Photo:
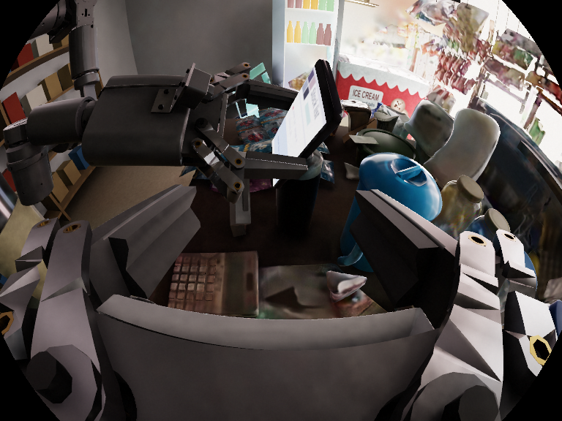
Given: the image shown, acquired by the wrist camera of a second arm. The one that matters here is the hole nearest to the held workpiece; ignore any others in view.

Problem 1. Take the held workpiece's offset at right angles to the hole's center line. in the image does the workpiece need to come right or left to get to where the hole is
left
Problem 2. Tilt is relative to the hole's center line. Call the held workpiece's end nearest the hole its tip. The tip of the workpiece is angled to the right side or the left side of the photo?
It is angled to the right side.
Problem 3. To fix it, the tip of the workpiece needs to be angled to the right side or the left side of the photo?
It needs to be angled to the left side.
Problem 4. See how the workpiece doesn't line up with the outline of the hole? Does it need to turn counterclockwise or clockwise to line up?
counterclockwise
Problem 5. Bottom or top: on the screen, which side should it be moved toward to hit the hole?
bottom
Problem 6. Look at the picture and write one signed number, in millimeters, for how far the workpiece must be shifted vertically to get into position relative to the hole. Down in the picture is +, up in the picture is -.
+13.1 mm
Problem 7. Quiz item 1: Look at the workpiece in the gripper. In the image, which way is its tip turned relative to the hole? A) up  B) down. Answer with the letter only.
B
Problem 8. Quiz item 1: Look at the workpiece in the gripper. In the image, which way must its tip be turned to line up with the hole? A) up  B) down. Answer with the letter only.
A
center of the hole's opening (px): [245, 190]
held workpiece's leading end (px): [274, 165]
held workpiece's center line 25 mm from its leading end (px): [280, 156]
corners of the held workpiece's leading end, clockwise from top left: [271, 144], [276, 144], [278, 188], [272, 187]
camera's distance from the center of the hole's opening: 37.1 cm
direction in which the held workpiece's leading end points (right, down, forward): [-0.30, 0.23, 0.92]
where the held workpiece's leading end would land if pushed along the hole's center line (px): [251, 183]
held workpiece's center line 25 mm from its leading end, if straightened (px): [282, 158]
